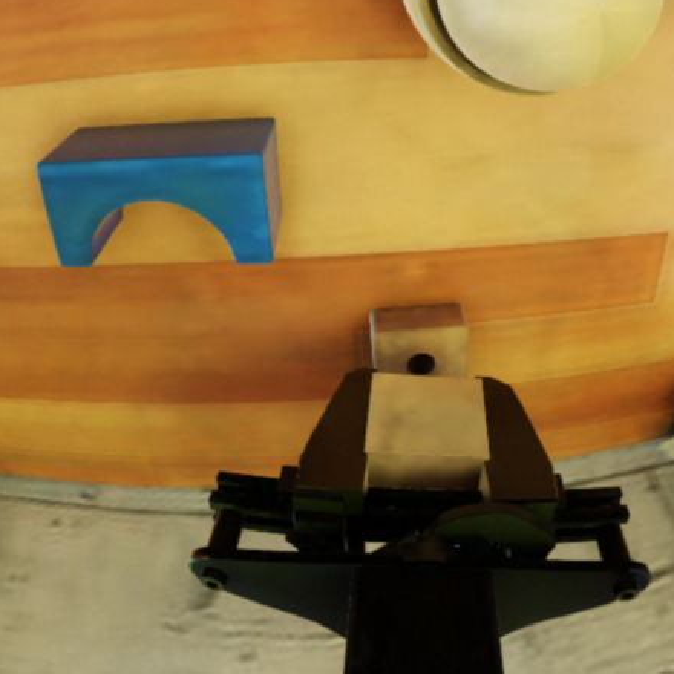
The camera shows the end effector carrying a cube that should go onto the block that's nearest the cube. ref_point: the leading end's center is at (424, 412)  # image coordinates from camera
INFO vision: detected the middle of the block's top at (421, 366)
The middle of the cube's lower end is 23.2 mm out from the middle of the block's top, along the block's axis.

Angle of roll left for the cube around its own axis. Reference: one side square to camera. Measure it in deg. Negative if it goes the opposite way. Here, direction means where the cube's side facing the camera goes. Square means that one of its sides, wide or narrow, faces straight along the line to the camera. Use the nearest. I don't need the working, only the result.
-3
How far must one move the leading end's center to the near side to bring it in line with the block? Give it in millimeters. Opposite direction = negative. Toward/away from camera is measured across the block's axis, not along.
-3.0
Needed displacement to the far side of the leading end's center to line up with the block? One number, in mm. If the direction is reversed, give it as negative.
3.0
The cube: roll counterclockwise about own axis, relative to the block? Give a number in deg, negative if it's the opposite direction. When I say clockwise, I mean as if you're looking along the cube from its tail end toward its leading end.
-4
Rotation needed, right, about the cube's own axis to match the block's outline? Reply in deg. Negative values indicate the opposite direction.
-4
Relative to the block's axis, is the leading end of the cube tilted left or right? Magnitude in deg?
8° right
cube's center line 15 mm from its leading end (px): (423, 451)
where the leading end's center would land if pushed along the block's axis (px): (414, 361)
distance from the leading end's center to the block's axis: 3.6 mm
